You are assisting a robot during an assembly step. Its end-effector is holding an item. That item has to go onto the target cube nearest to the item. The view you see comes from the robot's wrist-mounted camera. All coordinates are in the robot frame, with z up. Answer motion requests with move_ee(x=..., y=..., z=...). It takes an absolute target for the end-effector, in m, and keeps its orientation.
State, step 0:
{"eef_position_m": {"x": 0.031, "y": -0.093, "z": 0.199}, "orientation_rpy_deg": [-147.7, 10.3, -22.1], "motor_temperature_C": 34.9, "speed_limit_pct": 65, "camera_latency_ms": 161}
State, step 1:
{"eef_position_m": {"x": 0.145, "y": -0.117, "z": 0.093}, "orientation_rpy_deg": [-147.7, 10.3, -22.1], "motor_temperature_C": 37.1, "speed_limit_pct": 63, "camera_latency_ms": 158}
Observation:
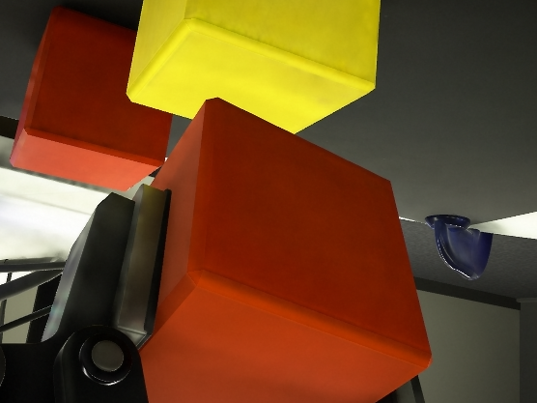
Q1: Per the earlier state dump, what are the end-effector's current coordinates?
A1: {"x": 0.145, "y": -0.117, "z": 0.093}
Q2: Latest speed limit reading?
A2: 63%
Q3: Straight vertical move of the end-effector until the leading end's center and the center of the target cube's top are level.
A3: move_ee(x=0.145, y=-0.117, z=0.066)
